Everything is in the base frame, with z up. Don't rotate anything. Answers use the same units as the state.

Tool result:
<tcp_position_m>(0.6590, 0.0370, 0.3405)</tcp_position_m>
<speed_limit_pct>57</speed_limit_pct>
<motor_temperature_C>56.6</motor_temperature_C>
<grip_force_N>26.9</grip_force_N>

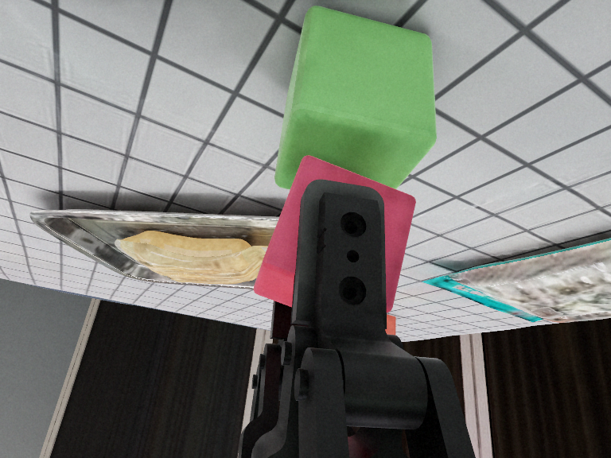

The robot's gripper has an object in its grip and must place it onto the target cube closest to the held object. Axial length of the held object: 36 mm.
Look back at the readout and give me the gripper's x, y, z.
(0.6590, 0.0370, 0.3405)
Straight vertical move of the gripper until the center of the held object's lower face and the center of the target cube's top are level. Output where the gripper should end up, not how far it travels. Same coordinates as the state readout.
(0.6590, 0.0370, 0.3237)
